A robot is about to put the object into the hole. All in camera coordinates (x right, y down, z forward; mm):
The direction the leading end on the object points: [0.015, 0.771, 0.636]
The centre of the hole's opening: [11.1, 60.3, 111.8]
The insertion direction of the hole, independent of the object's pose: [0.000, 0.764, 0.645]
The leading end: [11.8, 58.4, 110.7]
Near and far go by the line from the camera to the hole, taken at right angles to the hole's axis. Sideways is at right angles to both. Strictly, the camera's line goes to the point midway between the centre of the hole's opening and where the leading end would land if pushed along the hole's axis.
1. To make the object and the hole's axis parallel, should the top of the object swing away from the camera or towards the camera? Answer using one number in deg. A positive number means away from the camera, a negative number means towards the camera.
0
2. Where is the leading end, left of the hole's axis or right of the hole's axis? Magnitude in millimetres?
0.5 mm right
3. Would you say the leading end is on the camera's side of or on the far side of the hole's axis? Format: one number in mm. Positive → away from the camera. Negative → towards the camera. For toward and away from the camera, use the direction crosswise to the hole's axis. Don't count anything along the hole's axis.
0.5
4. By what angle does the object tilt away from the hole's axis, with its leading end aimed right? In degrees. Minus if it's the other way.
1
